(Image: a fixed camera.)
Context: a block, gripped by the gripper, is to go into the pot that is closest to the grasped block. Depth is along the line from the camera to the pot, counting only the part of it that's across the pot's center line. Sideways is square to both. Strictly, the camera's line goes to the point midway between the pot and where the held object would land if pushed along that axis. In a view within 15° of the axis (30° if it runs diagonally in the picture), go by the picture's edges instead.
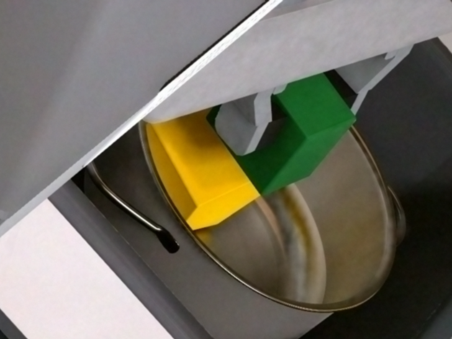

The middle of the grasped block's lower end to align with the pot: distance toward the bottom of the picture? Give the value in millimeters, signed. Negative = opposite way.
9.8
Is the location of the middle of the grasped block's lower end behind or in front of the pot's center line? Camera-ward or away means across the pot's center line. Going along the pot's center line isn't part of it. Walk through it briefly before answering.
Leading end at (257,147), pot at (272,169)
Gap along the axis ≈ 12.0 mm
Pushed straight in, it lands at (237,164)
Its miss has a component of 22.9 px toward the viewer
Scale that way ≈ 1.65 px/mm
Offset = 22.9 / 1.65 = 13.9 mm
Answer: In front
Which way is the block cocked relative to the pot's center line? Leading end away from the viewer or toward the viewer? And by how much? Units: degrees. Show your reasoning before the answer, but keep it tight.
If it were straight, the block would be seen about 53° from end-on
It's seen about 45° from end-on
Its rear end leans 53 - 45 = 8° toward the viewer, so its leading end points away from the viewer
Answer: Away, 8°
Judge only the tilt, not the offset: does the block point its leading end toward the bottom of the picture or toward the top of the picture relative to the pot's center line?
Down
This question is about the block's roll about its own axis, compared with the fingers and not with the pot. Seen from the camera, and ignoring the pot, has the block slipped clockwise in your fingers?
No
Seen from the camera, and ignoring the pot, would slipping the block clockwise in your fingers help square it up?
Yes
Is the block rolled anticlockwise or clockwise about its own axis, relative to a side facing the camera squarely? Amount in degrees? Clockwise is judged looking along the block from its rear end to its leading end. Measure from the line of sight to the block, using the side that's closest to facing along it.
Clockwise, 22°
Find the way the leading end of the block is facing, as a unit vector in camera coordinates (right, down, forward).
[-0.45, 0.52, 0.73]
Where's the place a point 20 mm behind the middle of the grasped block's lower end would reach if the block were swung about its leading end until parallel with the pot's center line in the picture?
(290,118)
